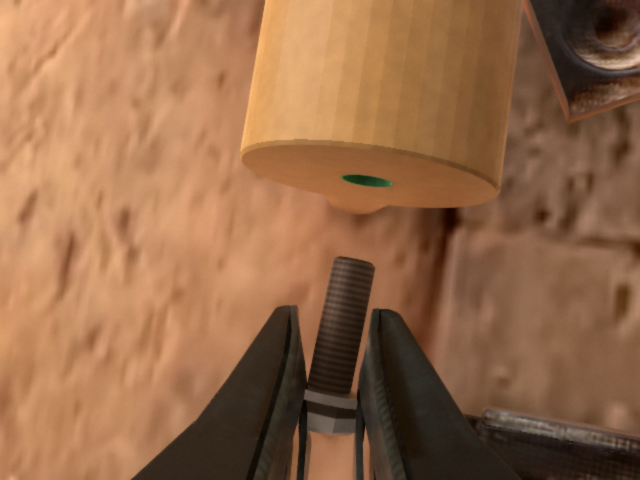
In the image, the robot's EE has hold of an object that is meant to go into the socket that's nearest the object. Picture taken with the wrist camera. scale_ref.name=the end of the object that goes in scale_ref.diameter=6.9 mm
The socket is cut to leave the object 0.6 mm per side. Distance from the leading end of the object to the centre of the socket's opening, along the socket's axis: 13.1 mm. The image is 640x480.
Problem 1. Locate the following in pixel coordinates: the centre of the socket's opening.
[367, 181]

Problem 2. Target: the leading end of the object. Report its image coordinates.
[354, 259]

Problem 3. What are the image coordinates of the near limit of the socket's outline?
[367, 175]

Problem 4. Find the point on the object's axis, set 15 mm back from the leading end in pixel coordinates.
[335, 354]

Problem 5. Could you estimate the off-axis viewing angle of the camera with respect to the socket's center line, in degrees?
78.5

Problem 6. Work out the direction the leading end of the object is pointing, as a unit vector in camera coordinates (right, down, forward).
[0.20, -0.97, 0.10]

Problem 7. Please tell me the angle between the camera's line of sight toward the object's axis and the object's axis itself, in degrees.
85.6

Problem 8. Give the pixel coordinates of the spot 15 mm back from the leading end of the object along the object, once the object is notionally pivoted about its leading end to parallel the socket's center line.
[340, 355]

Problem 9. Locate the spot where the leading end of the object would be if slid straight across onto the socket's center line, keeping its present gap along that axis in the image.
[355, 261]

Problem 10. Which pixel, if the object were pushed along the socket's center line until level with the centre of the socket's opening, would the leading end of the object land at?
[366, 178]

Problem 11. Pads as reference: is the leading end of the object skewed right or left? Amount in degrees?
10.3 degrees right

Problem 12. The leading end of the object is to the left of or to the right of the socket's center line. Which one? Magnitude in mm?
0.1 mm left

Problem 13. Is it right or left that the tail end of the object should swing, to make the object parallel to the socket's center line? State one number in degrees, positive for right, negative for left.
3.1

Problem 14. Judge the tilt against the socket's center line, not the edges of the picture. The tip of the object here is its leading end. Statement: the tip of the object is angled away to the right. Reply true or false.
true

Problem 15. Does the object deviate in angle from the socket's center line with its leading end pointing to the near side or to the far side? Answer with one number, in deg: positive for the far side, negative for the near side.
-0.1

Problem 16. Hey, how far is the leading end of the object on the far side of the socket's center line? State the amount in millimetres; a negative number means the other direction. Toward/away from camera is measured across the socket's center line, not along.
-1.9

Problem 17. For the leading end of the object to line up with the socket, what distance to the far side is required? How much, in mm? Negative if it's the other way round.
1.9
